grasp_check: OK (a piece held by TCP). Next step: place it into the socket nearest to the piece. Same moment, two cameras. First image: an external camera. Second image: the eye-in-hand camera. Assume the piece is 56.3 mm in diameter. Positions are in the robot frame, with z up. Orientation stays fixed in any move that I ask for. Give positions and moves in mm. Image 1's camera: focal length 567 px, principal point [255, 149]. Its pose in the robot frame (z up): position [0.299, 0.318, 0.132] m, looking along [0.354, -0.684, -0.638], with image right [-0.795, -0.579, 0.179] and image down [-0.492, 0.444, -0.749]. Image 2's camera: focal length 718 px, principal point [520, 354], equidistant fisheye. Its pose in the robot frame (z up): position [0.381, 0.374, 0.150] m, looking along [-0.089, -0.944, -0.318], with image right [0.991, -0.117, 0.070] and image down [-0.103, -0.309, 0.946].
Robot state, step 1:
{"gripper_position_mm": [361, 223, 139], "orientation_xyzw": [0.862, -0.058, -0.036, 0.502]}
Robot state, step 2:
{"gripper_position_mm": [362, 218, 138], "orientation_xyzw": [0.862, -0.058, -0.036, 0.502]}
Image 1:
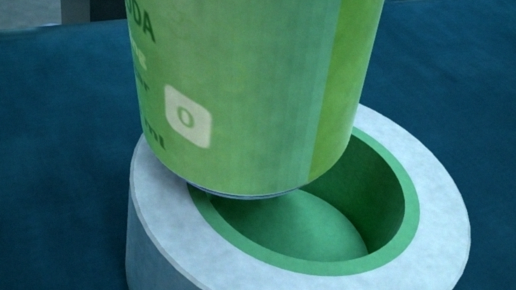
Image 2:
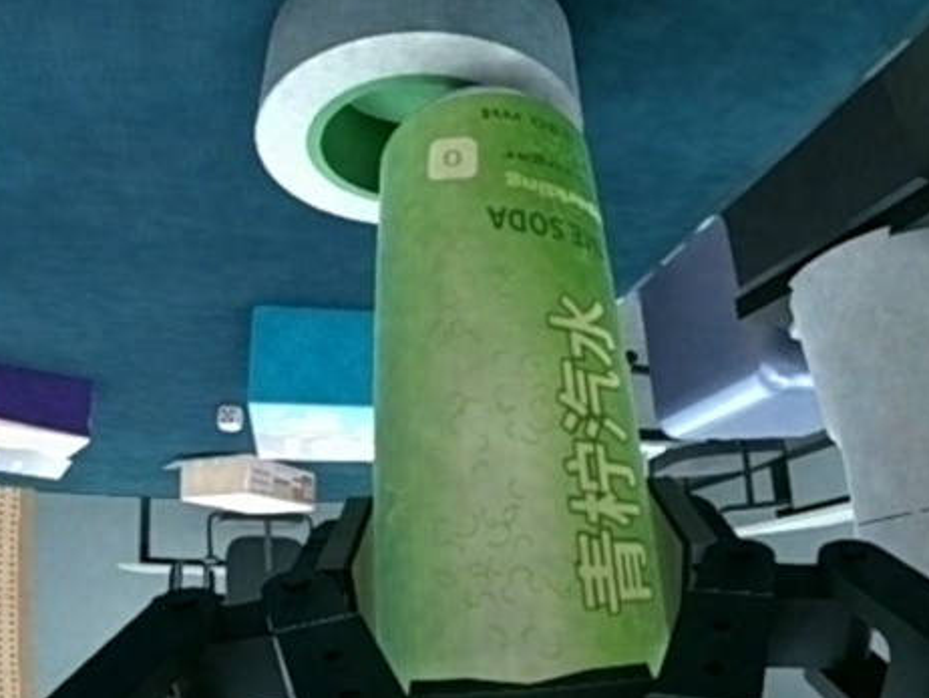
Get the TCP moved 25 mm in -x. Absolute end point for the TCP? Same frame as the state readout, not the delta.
[337, 218, 138]
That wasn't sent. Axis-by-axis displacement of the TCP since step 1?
[1, -5, -1]
